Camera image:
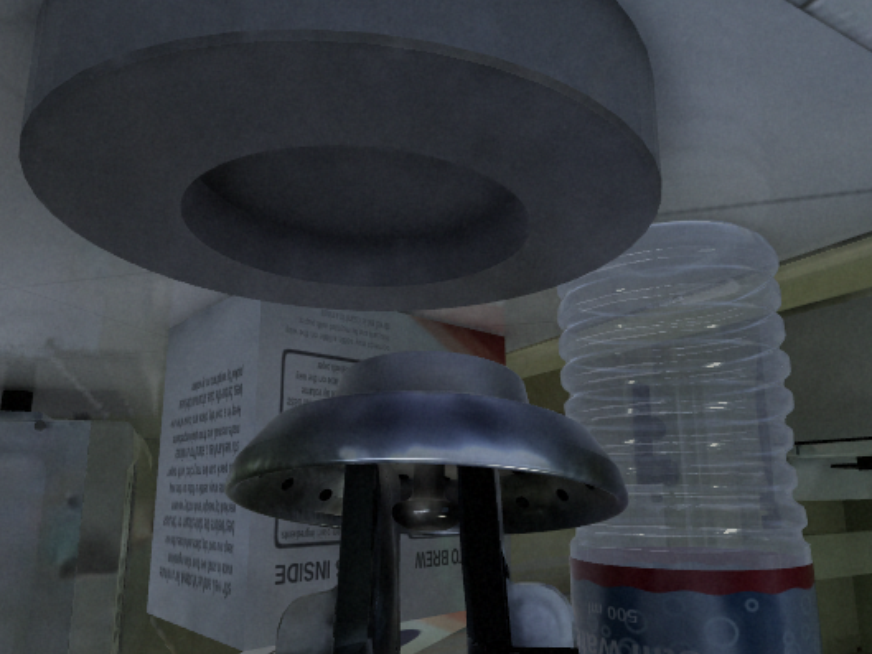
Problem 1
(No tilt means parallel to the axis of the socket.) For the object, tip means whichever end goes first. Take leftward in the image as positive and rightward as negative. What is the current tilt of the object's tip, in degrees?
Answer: -3°
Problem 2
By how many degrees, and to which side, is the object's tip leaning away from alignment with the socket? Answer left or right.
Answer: 3 degrees, right
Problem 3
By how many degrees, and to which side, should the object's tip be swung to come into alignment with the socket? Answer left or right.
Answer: 3 degrees, left
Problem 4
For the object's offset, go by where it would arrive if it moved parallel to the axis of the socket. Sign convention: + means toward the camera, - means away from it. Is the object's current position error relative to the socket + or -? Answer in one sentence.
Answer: The error is -.
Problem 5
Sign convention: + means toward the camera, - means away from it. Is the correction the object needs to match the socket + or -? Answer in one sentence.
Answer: The correction is +.
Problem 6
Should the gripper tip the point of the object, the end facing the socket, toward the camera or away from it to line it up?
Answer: Toward the camera
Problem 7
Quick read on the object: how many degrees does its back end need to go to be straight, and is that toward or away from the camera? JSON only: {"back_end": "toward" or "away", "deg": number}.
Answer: {"back_end": "away", "deg": 11}
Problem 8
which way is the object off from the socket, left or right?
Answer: right
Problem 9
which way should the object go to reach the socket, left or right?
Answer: left
